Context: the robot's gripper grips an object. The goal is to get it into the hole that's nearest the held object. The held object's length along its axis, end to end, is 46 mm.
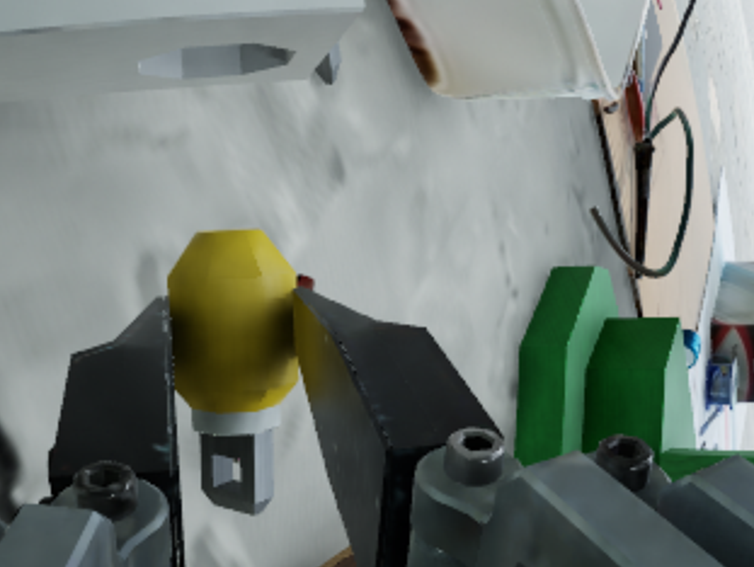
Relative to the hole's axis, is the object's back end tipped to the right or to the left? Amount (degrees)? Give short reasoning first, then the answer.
Leading end at [228, 229]
30 mm back along its center line: [235, 414]
If it were straight, that would be at [240, 415]
The difference has a component of 5.4 px to the left
At about 6.19 px/mm, that's 5.4 / 6.19 = 0.9 mm
Its back end leans asin(0.9 / 30) = 2° that way, so its leading end points to the right
Final answer: Left, 2 degrees
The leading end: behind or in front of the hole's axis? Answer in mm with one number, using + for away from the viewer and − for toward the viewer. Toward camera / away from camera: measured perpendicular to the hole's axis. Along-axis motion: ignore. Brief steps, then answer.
Leading end at [228, 229], hole at [215, 62]
Gap along the axis ≈ 27.4 mm
Pushed straight in, it lands at [215, 59]
Its miss has a component of 2.8 px toward the viewer
Scale that way ≈ 1.24 px/mm
Offset = 2.8 / 1.24 = 2.3 mm
Final answer: -2.3
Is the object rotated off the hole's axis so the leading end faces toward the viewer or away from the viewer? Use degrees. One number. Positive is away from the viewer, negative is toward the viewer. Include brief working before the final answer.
If it were straight, the object would be seen about 90° from end-on
It's seen about 91° from end-on
Its back end leans 91 - 90 = 1° away from the viewer, so its leading end points toward the viewer
Final answer: -1
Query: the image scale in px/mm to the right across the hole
6.1
